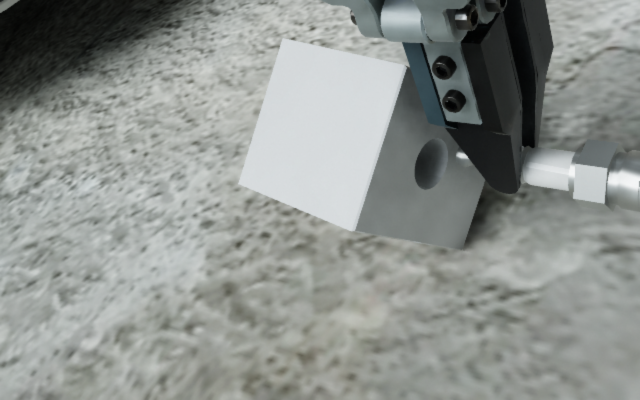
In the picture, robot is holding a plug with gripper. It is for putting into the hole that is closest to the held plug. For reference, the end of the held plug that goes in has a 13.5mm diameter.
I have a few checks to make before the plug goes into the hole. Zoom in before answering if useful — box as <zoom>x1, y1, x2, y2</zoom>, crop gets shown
<zoom>360, 40, 640, 320</zoom>
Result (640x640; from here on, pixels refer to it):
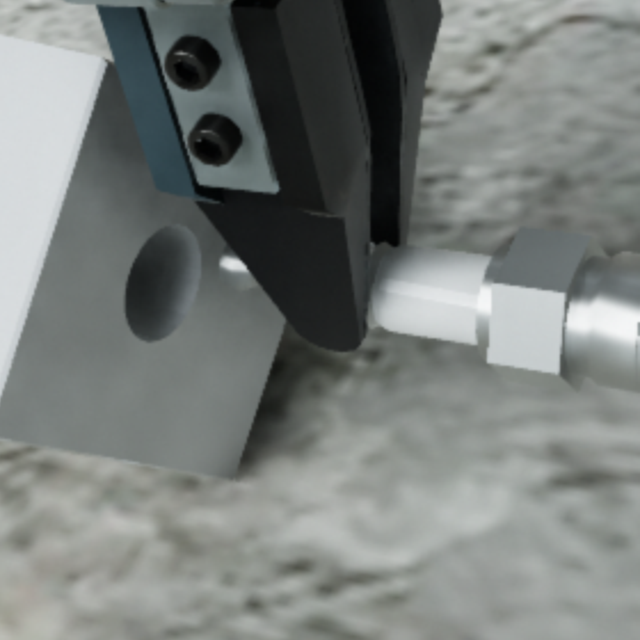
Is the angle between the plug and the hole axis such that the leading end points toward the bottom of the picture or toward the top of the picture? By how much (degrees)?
Down, 8°
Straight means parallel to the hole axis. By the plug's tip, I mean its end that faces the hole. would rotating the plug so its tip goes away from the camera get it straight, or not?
yes
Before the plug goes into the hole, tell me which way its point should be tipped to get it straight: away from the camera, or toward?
Away
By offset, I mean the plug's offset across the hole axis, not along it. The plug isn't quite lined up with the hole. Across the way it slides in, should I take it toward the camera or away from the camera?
toward
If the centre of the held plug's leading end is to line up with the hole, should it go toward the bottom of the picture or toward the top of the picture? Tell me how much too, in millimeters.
Down, 4.8 mm
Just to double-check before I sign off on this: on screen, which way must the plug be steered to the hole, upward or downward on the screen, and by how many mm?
Downward, 4.8 mm
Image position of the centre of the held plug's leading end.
(229,263)
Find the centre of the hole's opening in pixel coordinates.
(163,283)
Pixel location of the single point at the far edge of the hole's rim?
(196,293)
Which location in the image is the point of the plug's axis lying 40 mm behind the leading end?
(549,310)
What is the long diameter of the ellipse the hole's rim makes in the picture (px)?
122 px
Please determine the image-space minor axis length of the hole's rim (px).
70 px
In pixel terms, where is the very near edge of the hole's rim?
(129,273)
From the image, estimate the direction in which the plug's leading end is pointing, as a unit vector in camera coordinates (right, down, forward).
[-0.81, -0.16, 0.56]
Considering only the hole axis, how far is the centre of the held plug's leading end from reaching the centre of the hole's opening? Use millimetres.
2.9 mm
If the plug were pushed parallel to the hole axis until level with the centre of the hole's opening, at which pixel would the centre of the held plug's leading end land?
(210,257)
